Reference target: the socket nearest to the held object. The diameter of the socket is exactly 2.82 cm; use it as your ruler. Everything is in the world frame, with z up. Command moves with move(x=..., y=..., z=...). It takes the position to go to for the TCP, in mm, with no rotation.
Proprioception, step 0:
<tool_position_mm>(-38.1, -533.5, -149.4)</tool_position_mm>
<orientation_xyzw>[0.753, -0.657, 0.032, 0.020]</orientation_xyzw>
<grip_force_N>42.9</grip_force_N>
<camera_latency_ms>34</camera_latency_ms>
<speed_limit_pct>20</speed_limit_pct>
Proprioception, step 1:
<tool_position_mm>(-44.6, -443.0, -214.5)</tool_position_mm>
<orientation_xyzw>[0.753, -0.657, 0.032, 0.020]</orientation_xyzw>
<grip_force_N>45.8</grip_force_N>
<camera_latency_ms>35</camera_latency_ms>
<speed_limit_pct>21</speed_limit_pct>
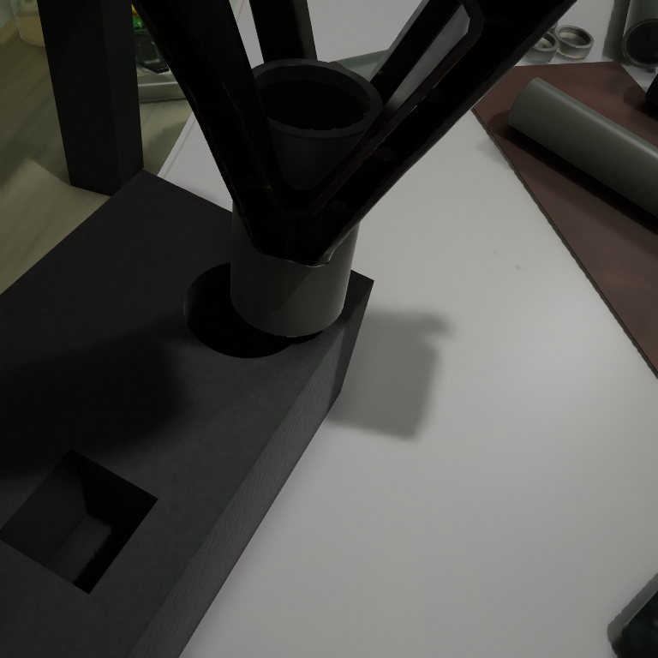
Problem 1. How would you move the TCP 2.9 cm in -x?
move(x=-73.6, y=-443.0, z=-214.5)

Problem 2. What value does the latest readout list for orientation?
[0.753, -0.657, 0.032, 0.020]

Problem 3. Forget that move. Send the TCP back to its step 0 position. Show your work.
Now at (-44.6, -443.0, -214.5)
Move by (6.5, -90.5, 65.1)
x: -44.6 + 6.5 = -38.1
y: -443.0 - 90.5 = -533.5
z: -214.5 + 65.1 = -149.4
Final answer: move(x=-38.1, y=-533.5, z=-149.4)

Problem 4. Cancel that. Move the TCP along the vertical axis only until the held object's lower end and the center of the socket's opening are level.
move(x=-44.6, y=-443.0, z=-218.0)
